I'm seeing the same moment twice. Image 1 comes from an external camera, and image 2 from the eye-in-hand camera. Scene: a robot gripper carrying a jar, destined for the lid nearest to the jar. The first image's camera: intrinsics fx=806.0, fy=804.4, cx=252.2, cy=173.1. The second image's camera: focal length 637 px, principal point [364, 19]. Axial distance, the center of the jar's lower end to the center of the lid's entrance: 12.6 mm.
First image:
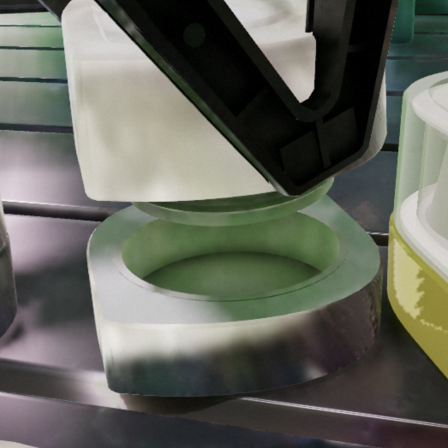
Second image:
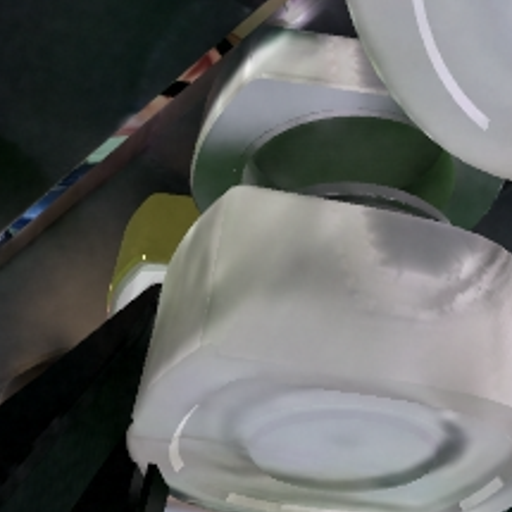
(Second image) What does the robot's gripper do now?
Swing the jar's back end 4° to the right and 4° further from the camera, pivoting on its leading end. Then guide it straight in.
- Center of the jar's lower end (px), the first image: [229, 176]
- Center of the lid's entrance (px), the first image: [230, 243]
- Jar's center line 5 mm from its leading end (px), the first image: [227, 149]
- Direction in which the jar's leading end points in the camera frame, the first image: [0.05, 0.91, 0.42]
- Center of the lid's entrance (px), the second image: [349, 188]
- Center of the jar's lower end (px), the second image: [349, 254]
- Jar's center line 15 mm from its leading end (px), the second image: [346, 346]
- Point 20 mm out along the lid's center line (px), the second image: [353, 298]
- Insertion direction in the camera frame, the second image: [-0.05, -0.64, 0.77]
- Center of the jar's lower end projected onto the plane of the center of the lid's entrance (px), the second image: [347, 188]
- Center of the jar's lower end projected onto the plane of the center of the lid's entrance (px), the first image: [231, 243]
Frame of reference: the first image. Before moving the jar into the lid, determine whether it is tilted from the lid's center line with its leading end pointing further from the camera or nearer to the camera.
Further
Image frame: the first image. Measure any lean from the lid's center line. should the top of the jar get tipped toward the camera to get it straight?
no
